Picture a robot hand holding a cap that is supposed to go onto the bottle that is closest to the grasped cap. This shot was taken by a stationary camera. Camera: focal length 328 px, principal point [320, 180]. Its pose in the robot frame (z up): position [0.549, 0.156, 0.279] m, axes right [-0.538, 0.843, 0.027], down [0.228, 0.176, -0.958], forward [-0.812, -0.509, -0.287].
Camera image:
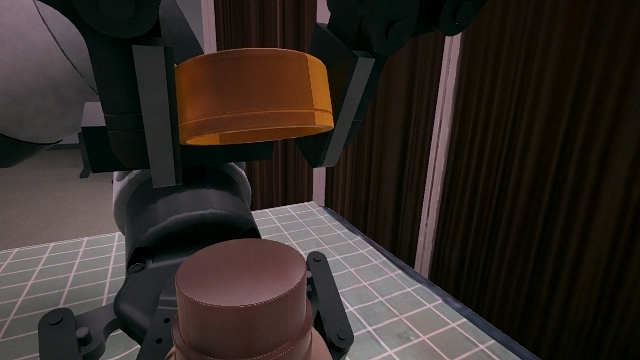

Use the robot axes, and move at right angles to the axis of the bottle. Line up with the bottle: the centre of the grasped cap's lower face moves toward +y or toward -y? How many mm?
0.2 mm +y
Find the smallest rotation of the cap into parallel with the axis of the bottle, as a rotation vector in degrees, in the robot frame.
[-13, 7, 0]
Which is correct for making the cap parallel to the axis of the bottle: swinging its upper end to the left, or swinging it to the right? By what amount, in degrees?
4.8 deg right
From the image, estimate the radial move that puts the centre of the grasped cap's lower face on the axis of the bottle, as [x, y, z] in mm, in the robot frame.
[7.2, 0.2, 0.0]
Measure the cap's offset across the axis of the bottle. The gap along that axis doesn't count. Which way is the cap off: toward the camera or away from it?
Away from the camera, 5.3 mm.
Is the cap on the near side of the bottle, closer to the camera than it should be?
No
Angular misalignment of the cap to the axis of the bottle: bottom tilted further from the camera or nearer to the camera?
nearer
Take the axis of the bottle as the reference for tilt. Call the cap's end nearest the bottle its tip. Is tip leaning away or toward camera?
toward
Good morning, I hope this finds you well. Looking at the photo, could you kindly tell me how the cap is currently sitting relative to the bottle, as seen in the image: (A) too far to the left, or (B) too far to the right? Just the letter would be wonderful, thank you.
B
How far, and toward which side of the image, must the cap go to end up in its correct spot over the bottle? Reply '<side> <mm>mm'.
left 5.0mm
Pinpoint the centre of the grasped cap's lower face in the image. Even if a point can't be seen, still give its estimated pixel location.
[258, 136]
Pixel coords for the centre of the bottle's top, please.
[243, 265]
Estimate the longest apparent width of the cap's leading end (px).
159
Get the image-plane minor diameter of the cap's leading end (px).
14
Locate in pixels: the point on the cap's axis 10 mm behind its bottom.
[253, 98]
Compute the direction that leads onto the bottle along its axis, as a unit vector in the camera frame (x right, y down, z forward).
[-0.03, 0.96, 0.29]
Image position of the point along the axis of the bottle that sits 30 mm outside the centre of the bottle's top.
[239, 158]
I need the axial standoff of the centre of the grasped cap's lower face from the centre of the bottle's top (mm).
34.4
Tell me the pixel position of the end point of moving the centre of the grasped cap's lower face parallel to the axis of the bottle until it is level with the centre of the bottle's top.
[261, 254]
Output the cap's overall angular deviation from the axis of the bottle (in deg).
15.0
